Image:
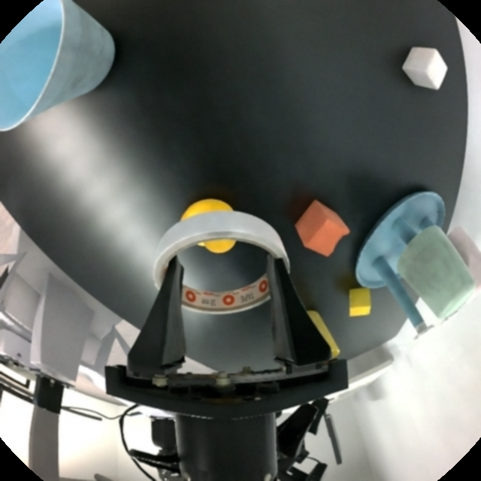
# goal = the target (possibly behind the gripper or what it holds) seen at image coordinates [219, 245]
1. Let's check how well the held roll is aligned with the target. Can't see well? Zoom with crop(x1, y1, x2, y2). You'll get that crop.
crop(100, 160, 300, 360)
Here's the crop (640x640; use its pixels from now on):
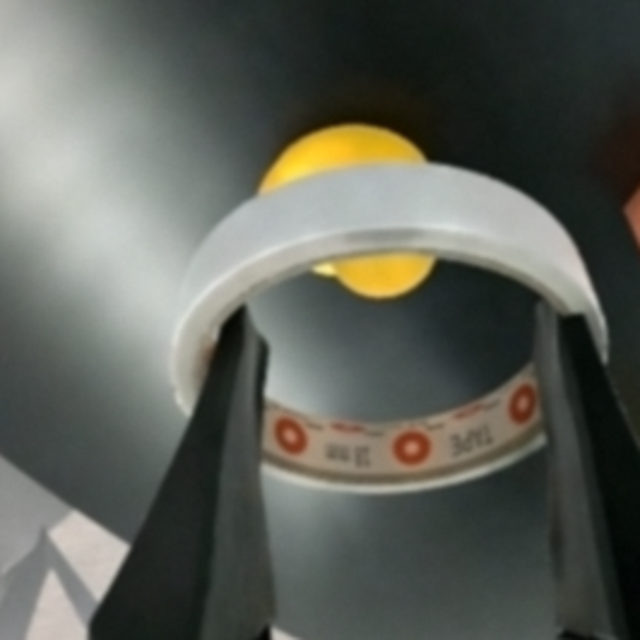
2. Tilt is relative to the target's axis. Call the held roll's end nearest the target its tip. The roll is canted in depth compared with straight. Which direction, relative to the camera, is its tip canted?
Toward the camera
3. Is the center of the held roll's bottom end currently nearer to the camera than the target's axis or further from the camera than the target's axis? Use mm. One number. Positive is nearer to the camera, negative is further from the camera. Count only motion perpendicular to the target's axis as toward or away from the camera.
0.4
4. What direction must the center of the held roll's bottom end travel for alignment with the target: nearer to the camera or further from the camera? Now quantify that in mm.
Further, 0.4 mm
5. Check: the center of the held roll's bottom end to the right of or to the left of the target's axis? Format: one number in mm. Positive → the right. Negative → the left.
-0.2
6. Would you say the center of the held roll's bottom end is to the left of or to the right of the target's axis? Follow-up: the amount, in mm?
Left, 0.2 mm
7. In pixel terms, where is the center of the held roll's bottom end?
[386, 326]
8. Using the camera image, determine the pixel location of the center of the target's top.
[383, 274]
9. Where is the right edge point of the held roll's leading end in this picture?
[584, 307]
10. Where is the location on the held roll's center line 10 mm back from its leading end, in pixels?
[389, 362]
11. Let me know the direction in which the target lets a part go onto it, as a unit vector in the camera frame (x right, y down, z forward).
[-0.13, -0.63, 0.77]
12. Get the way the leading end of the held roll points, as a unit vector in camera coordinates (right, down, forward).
[-0.13, -0.69, 0.71]
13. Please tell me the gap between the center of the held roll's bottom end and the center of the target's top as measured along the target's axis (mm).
17.8 mm
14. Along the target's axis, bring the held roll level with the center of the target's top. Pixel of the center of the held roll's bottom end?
[381, 273]
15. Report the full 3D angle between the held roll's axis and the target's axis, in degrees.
5°
